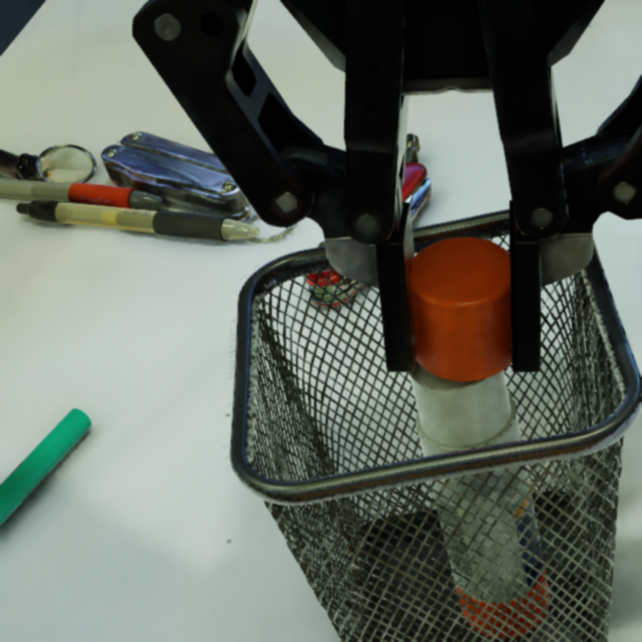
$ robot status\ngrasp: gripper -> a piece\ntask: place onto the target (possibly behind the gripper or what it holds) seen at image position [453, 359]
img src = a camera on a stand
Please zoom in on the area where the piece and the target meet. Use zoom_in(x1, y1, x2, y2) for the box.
zoom_in(380, 250, 580, 450)
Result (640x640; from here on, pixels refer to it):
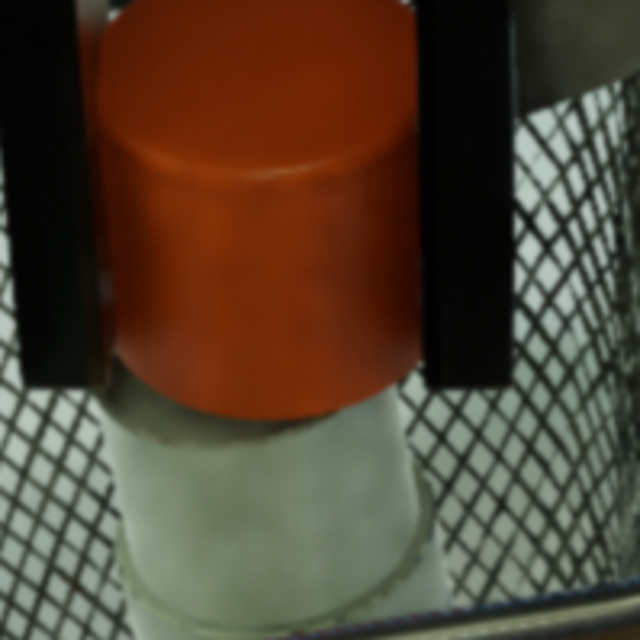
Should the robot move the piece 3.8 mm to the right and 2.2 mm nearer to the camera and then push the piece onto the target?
No. That move goes the wrong way. Swing the piece's top 6° to the left and 4° further from the camera, pivoting on its leading end. Move the piece 3.8 mm to the left and 2.2 mm nearer to the camera. Then slide it straight on.
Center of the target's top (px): [236, 350]
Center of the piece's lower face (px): [275, 302]
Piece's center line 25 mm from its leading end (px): [260, 63]
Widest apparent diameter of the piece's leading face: 344 px
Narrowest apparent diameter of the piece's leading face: 230 px
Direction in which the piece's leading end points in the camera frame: [0.12, 0.74, 0.66]
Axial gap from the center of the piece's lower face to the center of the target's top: 2.3 mm
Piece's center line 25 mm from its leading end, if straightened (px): [224, 55]
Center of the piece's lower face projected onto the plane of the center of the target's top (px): [279, 324]
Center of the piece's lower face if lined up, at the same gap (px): [231, 328]
